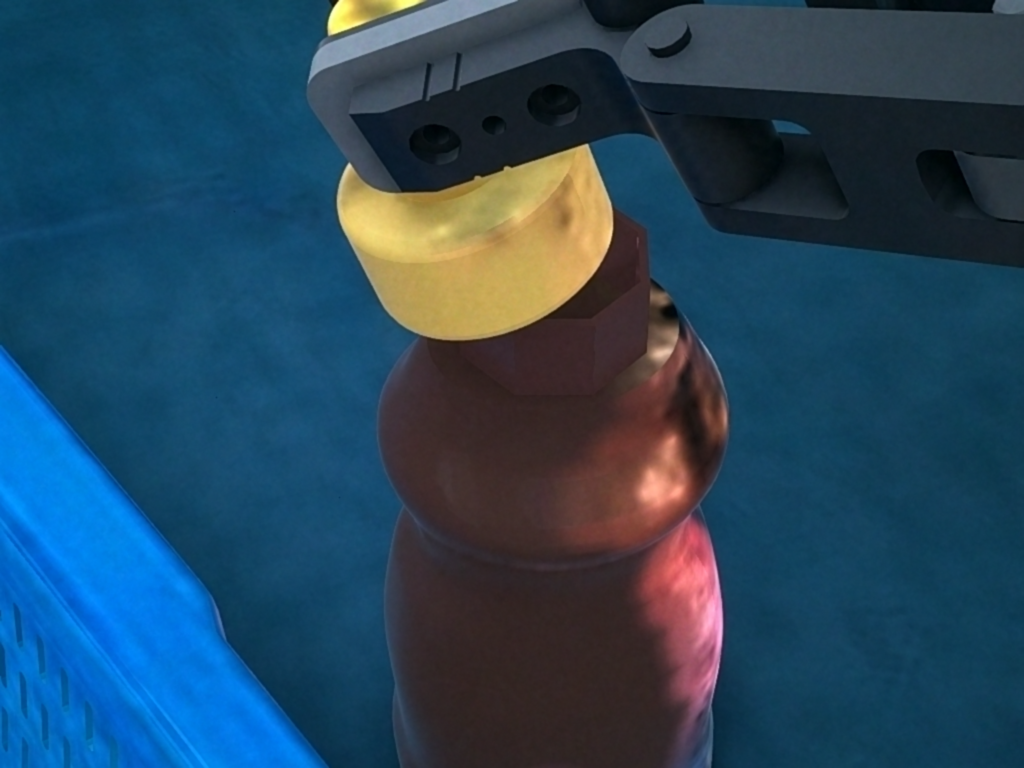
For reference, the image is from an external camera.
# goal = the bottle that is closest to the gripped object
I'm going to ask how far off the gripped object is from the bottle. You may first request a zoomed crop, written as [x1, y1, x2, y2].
[260, 0, 790, 530]
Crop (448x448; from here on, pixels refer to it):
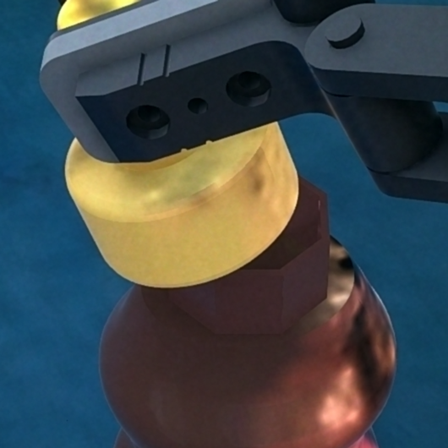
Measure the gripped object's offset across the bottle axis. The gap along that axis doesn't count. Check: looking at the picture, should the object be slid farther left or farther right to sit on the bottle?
Farther right
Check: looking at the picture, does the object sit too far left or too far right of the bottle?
Too far left
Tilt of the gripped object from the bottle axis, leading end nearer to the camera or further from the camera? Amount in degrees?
2.5° nearer
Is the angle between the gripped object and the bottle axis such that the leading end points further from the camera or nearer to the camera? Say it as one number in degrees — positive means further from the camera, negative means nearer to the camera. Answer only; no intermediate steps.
-2.5
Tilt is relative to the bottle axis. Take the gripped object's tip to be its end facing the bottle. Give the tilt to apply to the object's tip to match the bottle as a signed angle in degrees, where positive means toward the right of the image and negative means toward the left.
-17.7°
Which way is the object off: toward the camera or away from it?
Toward the camera, 5.2 mm.
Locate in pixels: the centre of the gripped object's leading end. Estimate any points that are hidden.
[200, 215]
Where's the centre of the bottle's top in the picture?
[249, 217]
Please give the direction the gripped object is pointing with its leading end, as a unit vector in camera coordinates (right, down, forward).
[0.32, 0.66, 0.68]
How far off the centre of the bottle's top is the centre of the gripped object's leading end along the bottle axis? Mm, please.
5.7 mm
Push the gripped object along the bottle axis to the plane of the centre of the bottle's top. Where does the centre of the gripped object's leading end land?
[200, 239]
